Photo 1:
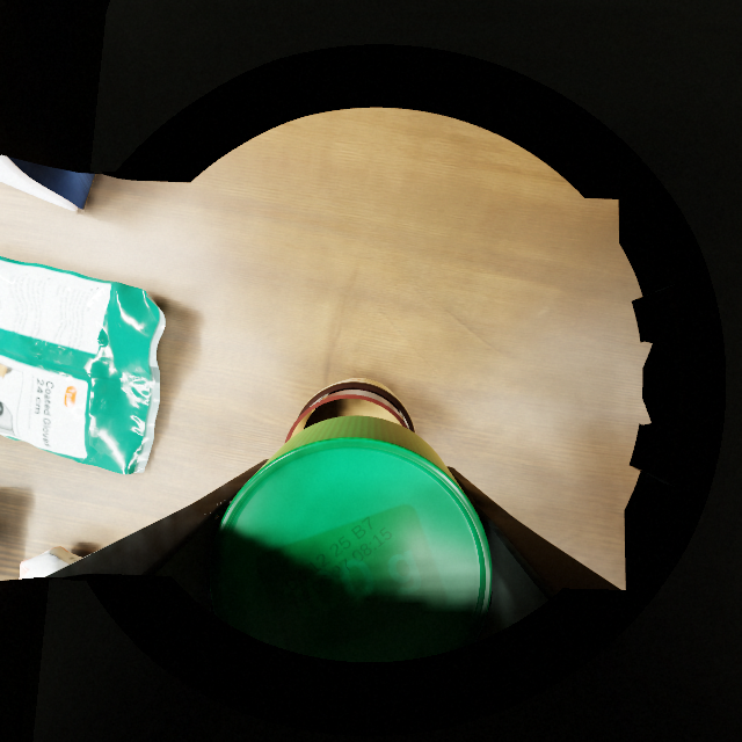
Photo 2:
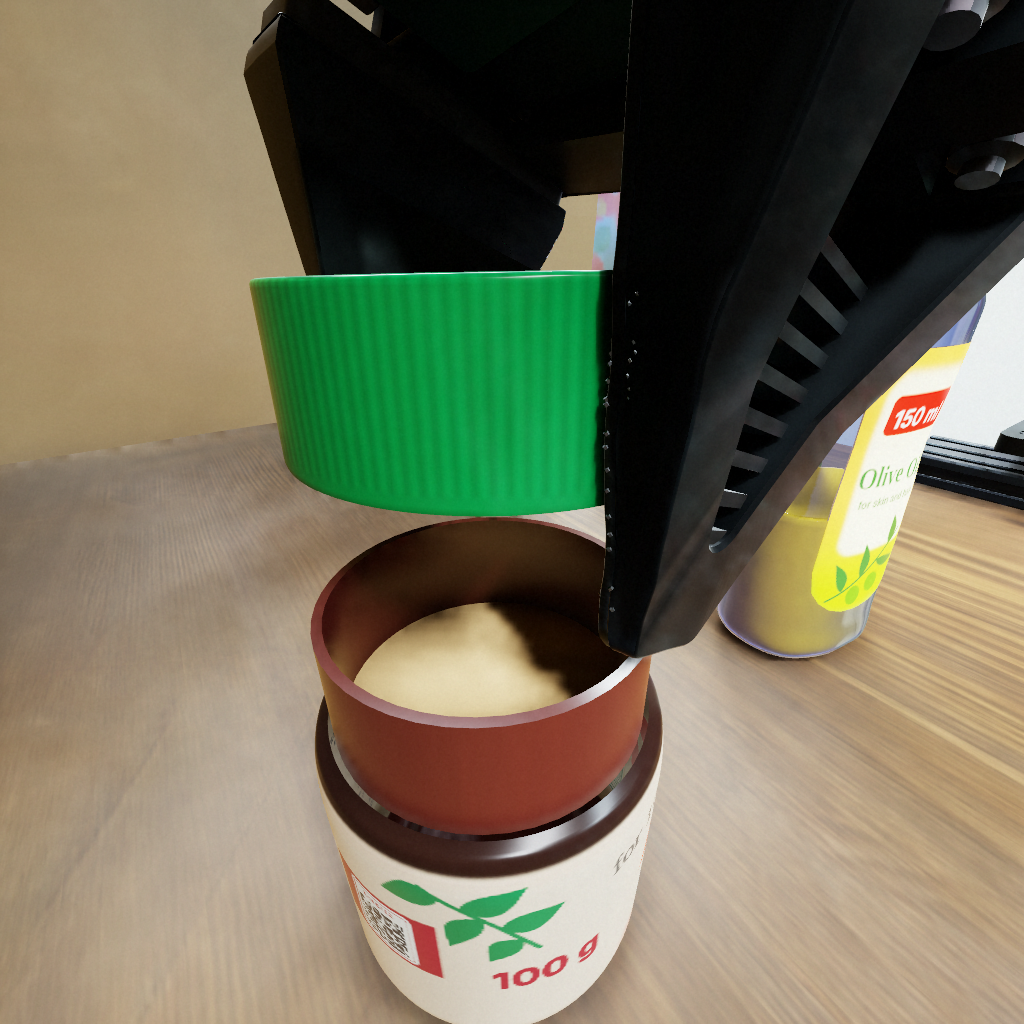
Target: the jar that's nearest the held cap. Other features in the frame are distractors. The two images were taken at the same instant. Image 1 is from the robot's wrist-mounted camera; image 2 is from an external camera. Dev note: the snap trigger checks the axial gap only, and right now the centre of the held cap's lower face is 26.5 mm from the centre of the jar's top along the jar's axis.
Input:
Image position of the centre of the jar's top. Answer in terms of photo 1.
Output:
(349, 462)

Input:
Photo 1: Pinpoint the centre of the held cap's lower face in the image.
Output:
(356, 517)

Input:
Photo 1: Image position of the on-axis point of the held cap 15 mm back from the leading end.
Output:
(353, 551)

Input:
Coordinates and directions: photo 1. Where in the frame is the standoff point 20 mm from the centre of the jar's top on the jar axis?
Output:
(344, 483)

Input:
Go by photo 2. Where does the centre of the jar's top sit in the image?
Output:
(485, 590)

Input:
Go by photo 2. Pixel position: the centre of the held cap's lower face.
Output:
(498, 431)

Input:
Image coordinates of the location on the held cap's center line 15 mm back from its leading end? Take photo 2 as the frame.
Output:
(495, 339)

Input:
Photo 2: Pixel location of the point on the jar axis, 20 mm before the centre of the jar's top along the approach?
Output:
(481, 487)

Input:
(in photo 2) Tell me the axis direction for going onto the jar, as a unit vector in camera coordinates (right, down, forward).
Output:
[0.02, 0.90, 0.43]

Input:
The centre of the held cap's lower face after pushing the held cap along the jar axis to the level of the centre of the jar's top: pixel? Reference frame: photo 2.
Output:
(502, 563)

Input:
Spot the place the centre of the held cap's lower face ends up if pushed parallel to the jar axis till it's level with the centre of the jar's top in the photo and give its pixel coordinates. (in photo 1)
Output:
(360, 480)

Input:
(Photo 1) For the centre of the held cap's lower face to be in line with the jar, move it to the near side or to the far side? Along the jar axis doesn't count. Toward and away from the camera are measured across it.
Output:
Near side

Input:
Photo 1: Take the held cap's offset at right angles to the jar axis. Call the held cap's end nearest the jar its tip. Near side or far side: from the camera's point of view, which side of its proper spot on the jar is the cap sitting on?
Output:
Far side

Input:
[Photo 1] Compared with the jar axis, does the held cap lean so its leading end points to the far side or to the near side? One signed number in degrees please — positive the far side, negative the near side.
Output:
0

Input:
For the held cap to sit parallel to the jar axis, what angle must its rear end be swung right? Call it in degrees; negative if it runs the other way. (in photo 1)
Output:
0
